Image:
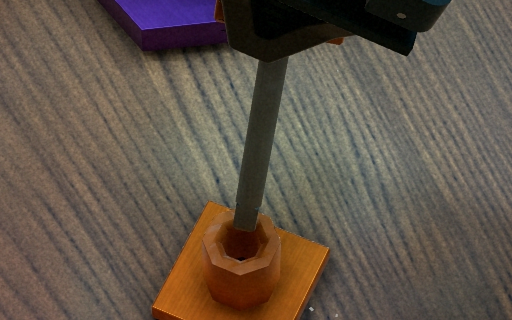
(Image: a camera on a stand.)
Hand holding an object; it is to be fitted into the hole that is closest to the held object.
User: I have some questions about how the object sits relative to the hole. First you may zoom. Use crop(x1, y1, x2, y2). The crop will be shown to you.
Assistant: crop(180, 180, 290, 290)
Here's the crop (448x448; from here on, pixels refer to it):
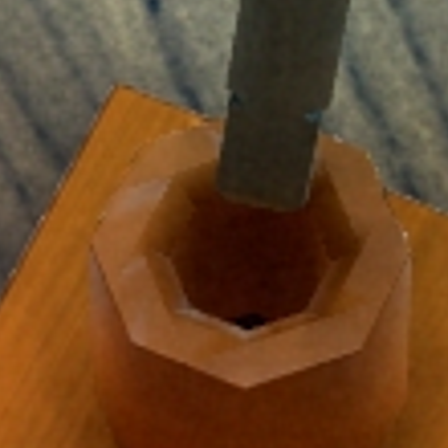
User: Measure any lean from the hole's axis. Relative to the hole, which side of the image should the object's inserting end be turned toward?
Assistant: Right
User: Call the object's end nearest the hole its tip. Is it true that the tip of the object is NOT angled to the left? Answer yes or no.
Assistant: no
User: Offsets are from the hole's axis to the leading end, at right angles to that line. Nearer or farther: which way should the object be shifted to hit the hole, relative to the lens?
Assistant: Nearer
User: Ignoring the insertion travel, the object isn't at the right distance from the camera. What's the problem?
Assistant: It's too far from the camera.
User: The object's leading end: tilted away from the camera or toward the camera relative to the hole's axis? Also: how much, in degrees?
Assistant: toward, 5°
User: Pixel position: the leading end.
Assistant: [263, 179]
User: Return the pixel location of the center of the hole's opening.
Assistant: [250, 245]
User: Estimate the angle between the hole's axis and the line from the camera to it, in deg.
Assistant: 29°
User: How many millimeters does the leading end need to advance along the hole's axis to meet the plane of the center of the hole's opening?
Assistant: 9.5 mm
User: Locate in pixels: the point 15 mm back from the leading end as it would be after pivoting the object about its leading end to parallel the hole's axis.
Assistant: [264, 93]
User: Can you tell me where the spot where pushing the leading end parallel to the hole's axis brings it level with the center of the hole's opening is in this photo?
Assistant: [263, 232]
